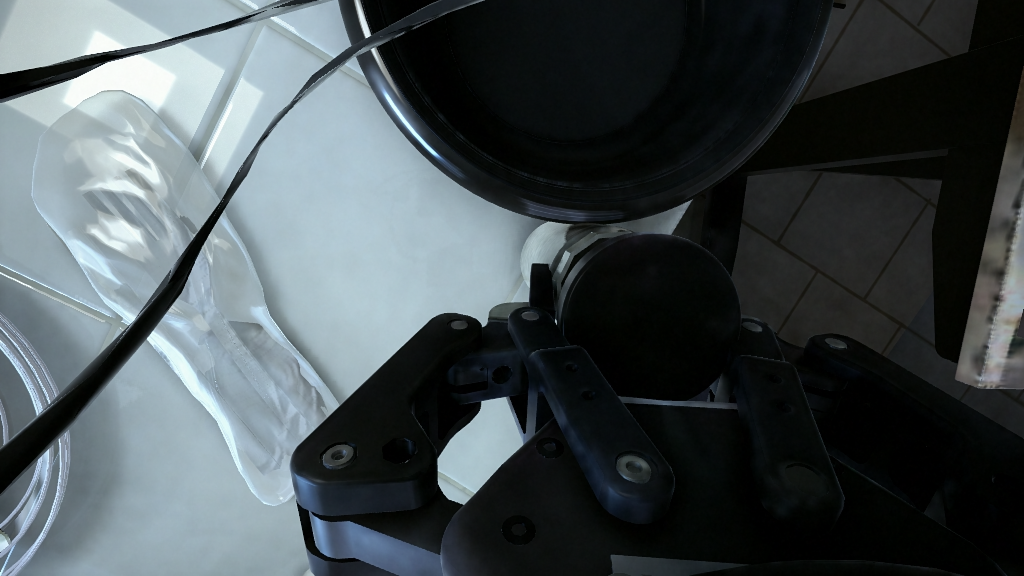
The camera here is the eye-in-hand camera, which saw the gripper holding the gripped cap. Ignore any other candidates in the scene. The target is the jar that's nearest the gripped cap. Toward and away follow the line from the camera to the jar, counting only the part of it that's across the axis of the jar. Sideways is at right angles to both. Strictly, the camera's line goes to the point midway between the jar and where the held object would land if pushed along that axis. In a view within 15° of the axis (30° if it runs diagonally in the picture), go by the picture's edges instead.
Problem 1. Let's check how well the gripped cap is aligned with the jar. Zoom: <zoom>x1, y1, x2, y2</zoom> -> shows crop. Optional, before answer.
<zoom>500, 120, 790, 410</zoom>
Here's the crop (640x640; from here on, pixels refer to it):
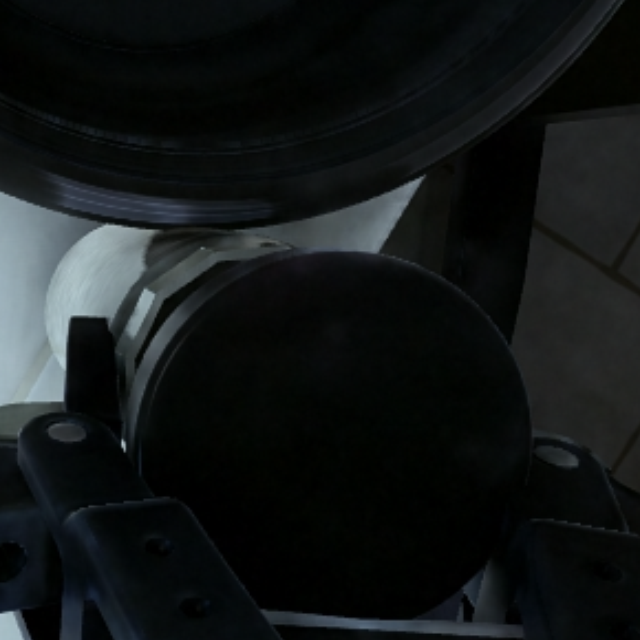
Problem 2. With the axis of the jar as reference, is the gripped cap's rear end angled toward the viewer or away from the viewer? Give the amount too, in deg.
5° toward
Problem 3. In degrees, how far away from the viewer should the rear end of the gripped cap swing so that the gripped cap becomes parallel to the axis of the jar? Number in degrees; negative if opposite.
5
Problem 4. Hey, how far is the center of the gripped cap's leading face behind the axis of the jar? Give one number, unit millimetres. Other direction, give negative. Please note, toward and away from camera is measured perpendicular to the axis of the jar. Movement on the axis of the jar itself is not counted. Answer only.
-0.1
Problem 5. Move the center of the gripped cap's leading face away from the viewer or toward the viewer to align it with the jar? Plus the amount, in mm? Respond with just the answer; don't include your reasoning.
0.1 mm away
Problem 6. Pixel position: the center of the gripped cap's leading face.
[308, 432]
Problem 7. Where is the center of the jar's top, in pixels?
[256, 379]
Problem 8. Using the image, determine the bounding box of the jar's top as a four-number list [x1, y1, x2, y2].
[125, 246, 383, 507]
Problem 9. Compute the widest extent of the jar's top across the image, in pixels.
269
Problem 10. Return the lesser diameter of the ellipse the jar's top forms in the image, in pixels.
250
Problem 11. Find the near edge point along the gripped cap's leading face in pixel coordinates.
[153, 335]
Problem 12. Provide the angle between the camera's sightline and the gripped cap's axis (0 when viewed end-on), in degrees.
20
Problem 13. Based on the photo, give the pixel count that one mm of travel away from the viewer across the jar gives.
6.6
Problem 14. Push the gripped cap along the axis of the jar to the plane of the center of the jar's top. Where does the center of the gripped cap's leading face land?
[246, 392]
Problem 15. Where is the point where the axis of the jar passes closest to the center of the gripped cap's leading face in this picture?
[319, 416]
